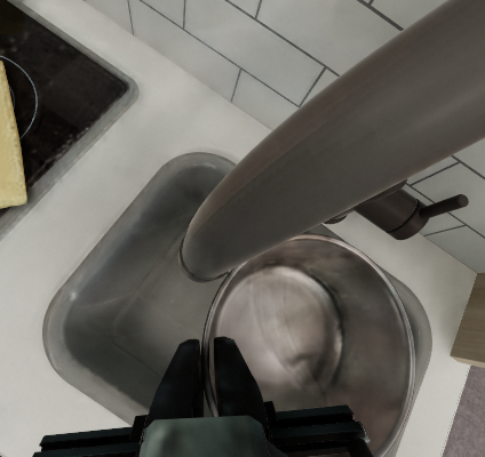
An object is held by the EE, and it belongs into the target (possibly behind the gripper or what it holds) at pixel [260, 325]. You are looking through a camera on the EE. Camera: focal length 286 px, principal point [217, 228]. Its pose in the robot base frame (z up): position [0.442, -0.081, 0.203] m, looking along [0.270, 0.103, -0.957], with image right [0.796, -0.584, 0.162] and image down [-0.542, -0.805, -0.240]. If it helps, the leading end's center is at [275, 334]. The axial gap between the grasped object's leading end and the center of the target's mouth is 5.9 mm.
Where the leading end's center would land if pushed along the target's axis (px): [272, 333]
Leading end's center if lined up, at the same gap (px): [263, 326]

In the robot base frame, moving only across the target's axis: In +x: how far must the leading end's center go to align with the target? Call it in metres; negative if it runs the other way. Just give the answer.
-0.0035

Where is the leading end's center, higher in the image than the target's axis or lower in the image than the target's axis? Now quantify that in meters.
Lower, 0.0029 m

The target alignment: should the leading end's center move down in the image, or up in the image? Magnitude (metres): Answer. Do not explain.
Up, 0.0029 m
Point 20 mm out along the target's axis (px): [270, 328]

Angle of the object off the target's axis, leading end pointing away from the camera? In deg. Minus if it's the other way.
-4

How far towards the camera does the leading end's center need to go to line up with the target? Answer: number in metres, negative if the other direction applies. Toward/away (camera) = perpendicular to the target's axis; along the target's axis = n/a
+0.0096

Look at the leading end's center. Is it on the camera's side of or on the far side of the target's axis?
Far side
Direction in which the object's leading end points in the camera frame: [-0.22, 0.19, 0.96]

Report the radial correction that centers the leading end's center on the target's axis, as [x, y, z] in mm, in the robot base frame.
[-3.5, 9.3, 0.0]
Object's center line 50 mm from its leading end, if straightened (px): [311, 346]

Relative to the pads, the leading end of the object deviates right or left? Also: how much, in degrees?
Left, 12°

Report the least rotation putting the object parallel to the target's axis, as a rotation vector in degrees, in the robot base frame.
[-4, -1, 0]

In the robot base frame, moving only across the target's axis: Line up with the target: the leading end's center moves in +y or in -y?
+y
